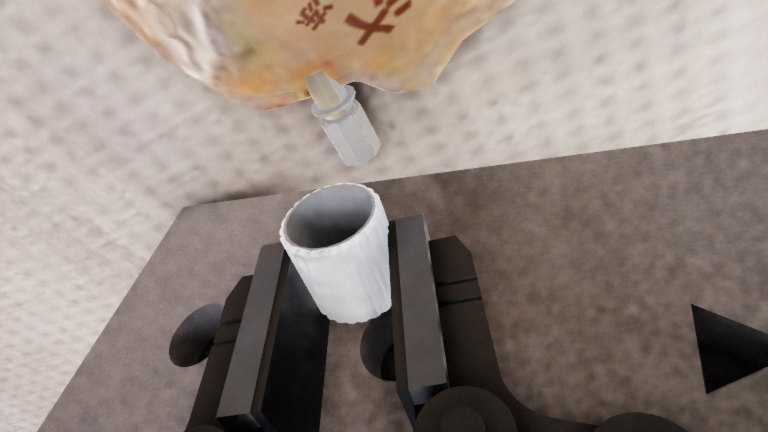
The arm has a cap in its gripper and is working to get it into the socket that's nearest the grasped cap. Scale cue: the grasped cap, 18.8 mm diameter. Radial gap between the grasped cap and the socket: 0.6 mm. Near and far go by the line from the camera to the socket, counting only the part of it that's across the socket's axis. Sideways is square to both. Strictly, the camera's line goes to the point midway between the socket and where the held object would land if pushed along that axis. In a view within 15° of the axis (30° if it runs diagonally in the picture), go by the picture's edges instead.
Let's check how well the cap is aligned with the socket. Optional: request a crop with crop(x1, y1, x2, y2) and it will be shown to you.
crop(210, 130, 510, 430)
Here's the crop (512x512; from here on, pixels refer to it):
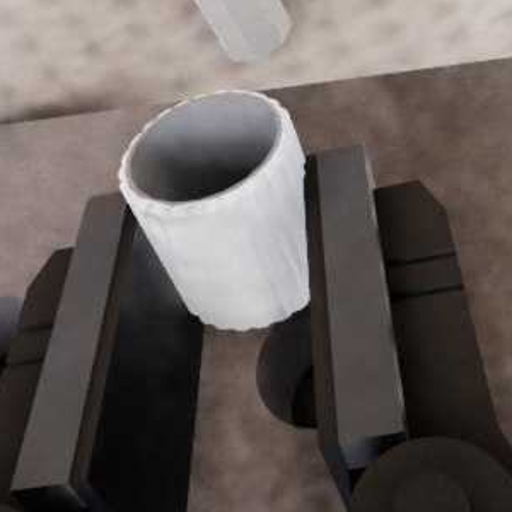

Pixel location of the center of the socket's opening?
(324, 356)

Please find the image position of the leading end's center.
(260, 271)

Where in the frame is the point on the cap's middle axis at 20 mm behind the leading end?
(204, 148)

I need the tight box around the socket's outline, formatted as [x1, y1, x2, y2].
[256, 291, 396, 428]

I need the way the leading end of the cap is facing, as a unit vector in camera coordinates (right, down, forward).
[0.26, 0.73, 0.64]

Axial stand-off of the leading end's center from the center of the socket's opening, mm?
20 mm

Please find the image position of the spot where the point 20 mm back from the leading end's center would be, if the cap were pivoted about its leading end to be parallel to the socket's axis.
(179, 162)

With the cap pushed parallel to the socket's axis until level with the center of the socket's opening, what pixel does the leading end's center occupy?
(322, 354)

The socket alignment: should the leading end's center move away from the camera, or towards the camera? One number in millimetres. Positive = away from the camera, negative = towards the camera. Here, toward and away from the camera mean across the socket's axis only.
0

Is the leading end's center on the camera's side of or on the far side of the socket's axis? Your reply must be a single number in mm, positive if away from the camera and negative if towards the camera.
0

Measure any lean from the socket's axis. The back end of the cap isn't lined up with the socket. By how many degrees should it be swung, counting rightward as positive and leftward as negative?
-8°

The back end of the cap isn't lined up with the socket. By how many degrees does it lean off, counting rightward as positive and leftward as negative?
+8°
